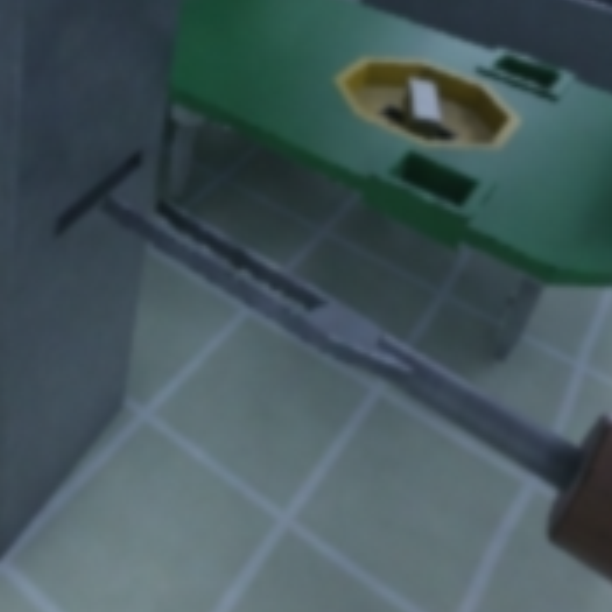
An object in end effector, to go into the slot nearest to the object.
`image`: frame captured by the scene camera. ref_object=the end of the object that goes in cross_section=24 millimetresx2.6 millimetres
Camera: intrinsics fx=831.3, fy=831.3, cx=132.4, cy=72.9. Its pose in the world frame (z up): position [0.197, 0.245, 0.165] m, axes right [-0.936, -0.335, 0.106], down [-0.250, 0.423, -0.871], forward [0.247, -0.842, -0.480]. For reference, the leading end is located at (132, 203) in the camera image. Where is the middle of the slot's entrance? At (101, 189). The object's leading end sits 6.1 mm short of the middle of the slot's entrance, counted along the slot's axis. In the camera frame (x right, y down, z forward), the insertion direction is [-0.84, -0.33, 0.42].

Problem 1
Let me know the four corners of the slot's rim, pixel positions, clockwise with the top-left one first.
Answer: (58, 217), (141, 148), (139, 166), (57, 236)

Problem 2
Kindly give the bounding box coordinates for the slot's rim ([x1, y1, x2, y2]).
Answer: [57, 148, 141, 236]

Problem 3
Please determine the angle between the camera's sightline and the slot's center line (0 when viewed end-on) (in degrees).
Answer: 66

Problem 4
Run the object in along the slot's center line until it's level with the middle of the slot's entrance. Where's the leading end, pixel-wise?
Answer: (102, 189)

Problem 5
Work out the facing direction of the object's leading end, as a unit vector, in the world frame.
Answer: [0.95, -0.31, 0.04]

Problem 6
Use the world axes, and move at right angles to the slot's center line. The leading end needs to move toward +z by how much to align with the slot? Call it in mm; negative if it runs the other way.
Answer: 0

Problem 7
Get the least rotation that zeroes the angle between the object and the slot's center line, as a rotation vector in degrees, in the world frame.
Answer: [0, 2, 6]

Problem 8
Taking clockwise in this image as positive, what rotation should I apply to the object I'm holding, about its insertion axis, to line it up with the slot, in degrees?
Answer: -31°

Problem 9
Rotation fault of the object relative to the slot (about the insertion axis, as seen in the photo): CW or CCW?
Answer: CW

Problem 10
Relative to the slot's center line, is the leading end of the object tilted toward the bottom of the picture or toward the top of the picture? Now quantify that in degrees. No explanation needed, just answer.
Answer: 5° up

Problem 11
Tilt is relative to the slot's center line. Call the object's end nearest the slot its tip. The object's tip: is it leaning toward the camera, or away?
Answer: away

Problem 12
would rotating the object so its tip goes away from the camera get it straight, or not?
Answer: no
